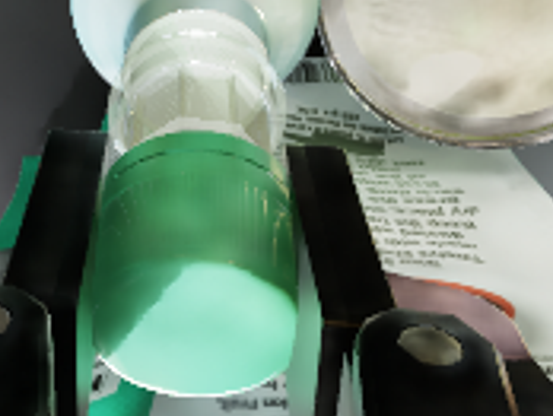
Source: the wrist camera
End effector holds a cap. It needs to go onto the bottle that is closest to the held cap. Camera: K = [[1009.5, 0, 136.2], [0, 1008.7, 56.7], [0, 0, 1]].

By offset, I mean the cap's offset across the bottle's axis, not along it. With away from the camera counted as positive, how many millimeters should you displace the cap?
1.6 mm
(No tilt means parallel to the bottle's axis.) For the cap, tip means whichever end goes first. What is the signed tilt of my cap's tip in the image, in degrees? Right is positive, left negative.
1.9°
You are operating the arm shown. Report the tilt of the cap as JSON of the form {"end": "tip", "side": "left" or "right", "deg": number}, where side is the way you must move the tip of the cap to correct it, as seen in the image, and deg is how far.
{"end": "tip", "side": "left", "deg": 1.9}
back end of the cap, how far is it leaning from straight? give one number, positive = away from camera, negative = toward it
+12.5°
